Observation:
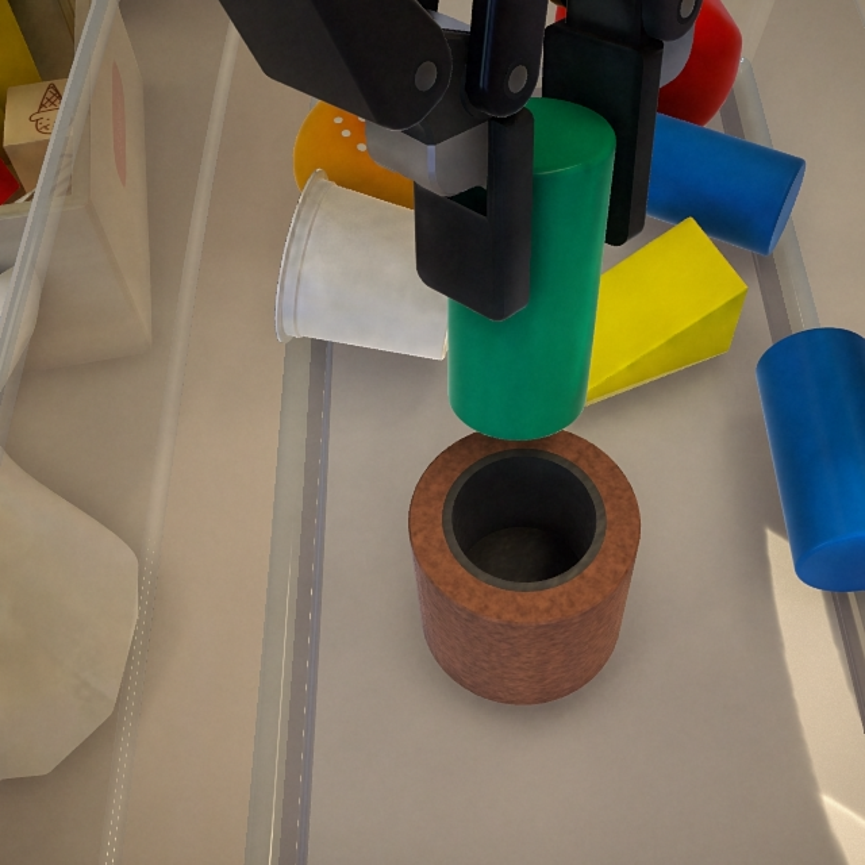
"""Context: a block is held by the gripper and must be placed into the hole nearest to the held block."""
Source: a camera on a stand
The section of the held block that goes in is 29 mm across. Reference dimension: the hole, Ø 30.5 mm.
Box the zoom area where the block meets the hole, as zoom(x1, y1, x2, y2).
zoom(260, 220, 750, 710)
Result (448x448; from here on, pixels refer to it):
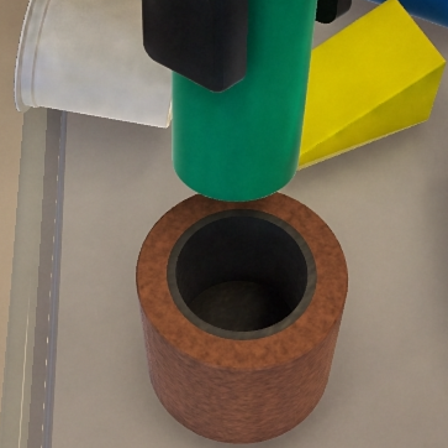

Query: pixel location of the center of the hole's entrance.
x=241, y=271

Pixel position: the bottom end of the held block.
x=235, y=161

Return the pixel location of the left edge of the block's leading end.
x=171, y=159

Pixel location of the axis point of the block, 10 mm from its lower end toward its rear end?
x=236, y=126

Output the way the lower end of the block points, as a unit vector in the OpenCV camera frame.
[0.02, 0.75, 0.66]

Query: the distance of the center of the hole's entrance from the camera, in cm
23.0 cm

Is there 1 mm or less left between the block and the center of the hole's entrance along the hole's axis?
no

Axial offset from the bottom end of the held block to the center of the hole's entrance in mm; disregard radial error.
16.6 mm

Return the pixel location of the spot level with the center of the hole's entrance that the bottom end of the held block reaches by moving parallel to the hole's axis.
x=234, y=202

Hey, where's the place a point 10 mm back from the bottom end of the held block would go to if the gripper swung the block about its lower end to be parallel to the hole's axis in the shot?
x=235, y=134

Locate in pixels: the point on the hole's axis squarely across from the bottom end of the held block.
x=242, y=233

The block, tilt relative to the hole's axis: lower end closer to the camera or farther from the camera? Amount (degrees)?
14° closer

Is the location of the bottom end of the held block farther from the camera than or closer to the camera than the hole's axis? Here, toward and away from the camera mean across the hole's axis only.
farther

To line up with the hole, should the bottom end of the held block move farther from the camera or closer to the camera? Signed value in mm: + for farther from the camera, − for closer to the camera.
-19.1

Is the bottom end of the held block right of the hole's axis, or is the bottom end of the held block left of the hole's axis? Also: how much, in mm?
2.1 mm left

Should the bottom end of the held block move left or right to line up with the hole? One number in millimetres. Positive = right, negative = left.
+2.1

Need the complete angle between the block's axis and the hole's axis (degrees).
14
